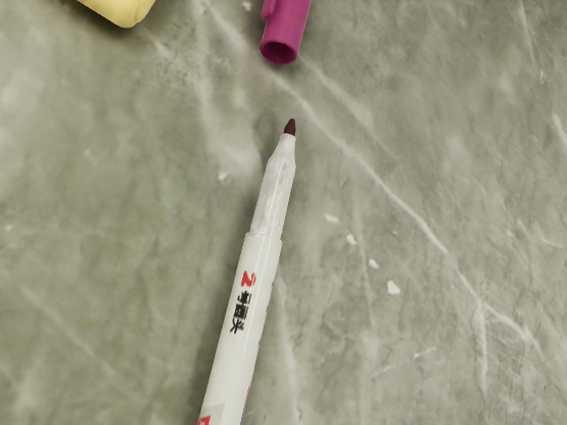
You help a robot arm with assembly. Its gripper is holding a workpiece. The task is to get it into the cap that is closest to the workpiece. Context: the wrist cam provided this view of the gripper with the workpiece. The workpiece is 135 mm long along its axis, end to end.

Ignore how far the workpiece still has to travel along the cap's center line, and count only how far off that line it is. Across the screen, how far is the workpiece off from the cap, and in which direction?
8.4 mm to the right
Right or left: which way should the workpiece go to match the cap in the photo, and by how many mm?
Left, 8.4 mm
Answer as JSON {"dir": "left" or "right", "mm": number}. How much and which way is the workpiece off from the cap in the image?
{"dir": "right", "mm": 8.4}
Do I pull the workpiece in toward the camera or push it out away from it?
Pull it in toward the camera, 1.7 mm.
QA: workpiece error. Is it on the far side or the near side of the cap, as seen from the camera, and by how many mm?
Far side, 1.7 mm
